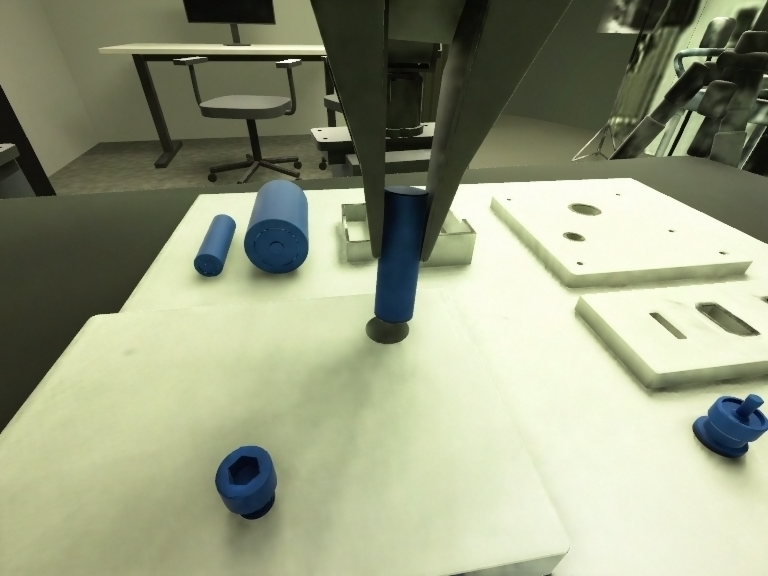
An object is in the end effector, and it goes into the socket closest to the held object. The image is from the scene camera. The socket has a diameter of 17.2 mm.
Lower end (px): (393, 314)
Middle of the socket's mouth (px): (387, 328)
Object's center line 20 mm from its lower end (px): (398, 268)
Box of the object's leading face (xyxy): [374, 304, 412, 324]
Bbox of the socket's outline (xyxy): [365, 314, 408, 343]
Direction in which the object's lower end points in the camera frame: [-0.08, 0.90, 0.44]
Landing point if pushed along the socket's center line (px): (393, 322)
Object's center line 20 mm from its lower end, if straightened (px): (395, 272)
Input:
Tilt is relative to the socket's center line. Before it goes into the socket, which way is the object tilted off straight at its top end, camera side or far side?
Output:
Far side
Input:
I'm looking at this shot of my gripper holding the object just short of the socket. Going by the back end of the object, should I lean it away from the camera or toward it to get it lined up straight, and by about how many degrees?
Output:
Toward the camera, 10.1°
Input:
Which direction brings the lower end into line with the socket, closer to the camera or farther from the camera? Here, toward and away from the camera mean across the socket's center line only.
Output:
Closer
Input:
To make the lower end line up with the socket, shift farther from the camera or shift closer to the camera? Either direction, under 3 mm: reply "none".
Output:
Closer
